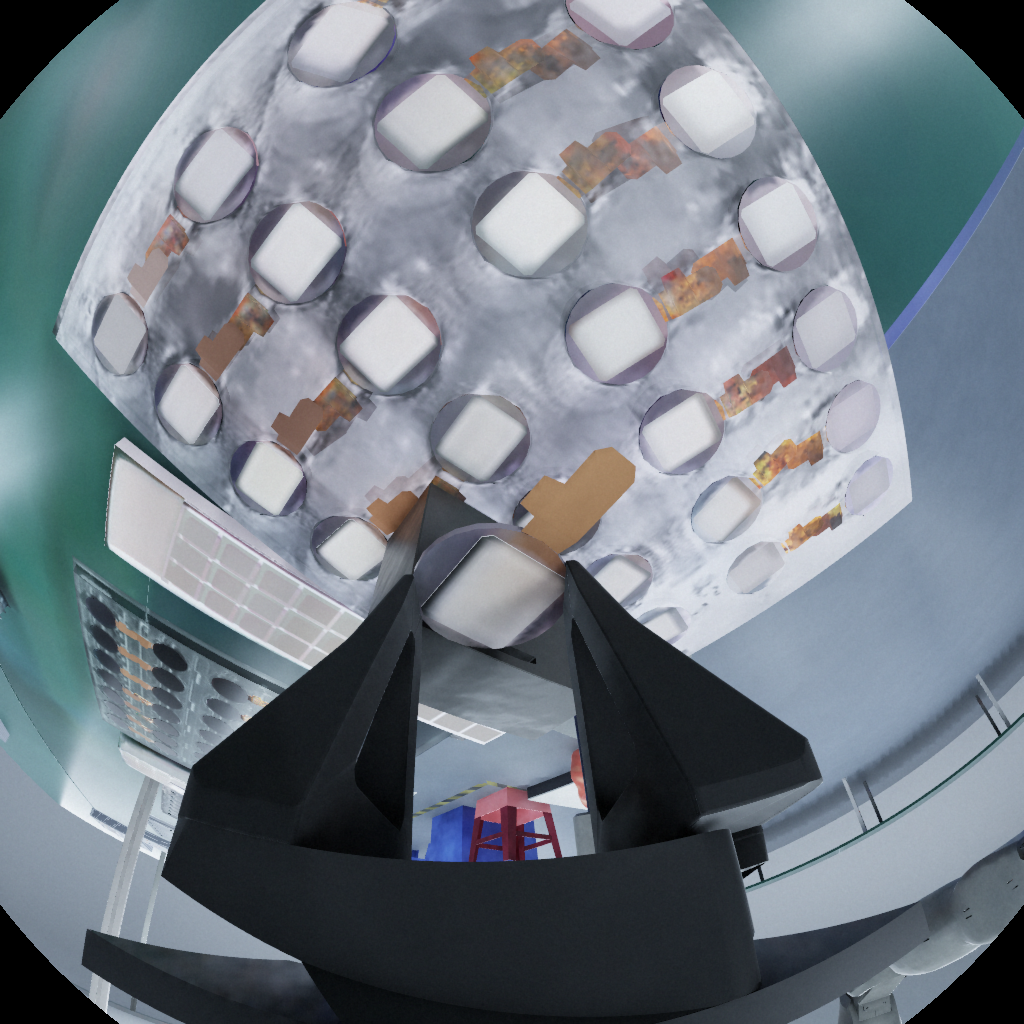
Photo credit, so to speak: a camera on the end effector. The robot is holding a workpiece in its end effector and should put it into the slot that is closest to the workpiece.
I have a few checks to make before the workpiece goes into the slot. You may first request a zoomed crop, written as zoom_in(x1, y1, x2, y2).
zoom_in(250, 300, 720, 770)
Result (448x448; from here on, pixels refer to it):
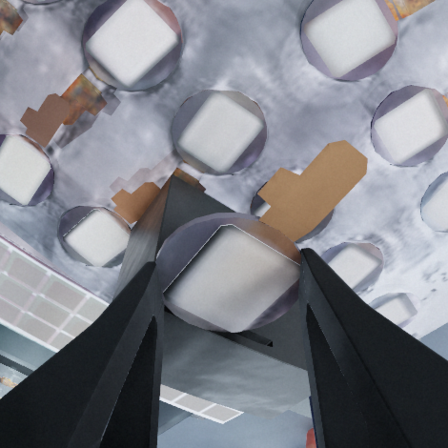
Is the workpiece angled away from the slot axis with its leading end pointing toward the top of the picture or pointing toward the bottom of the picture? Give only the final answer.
down
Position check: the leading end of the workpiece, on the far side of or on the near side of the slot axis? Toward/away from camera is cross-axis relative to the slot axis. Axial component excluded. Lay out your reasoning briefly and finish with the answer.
Leading end at x=190, y=321, slot at x=225, y=324
Gap along the axis ≈ 6.7 mm
Pushed straight in, it lands at x=179, y=332
Its miss has a component of 39.1 px to the near side
Scale that way ≈ 1.99 px/mm
Offset = 39.1 / 1.99 = 19.6 mm
So: near side
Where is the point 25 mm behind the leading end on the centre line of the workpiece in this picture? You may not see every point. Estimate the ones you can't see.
x=238, y=270
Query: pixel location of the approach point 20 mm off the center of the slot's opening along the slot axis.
x=262, y=292
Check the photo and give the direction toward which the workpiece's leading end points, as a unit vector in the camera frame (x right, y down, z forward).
[-0.58, 0.70, 0.41]
